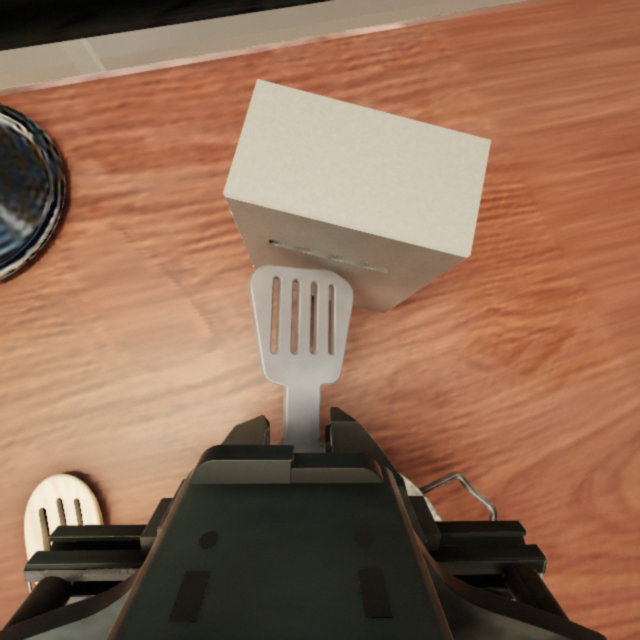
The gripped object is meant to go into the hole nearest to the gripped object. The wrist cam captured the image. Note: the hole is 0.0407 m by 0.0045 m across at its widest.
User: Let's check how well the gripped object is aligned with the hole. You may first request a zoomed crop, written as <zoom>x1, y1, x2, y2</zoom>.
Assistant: <zoom>170, 180, 470, 480</zoom>
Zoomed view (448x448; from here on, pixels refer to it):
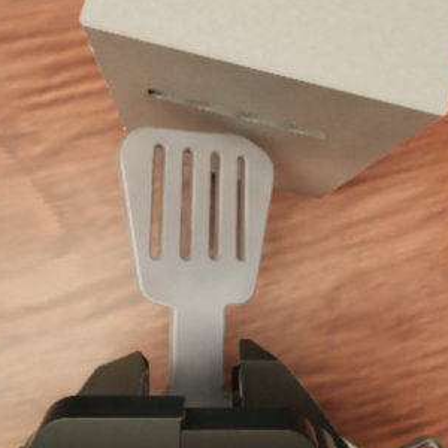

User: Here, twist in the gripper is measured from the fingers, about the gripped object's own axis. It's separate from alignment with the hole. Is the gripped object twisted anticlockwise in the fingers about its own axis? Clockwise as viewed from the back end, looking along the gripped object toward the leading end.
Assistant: no

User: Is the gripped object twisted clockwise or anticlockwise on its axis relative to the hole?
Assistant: clockwise

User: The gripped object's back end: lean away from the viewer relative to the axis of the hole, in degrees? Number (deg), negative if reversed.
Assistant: 1

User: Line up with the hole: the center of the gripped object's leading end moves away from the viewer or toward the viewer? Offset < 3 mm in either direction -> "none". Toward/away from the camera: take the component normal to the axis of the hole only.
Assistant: toward

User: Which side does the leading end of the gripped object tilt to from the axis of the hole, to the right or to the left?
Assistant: left

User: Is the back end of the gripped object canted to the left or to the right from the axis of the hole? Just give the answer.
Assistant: right

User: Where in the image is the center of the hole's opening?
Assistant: (238, 114)

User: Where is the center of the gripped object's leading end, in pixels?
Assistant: (201, 129)

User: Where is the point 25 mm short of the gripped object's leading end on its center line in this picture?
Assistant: (198, 236)

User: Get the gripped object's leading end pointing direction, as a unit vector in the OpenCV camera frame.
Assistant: [0.02, -0.99, 0.13]

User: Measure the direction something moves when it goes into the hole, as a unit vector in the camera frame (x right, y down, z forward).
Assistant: [0.23, -0.96, 0.15]

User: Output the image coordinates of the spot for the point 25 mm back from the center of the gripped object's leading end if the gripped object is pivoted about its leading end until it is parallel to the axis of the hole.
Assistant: (174, 233)

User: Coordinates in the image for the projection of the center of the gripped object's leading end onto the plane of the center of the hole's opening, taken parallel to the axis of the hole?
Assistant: (204, 118)
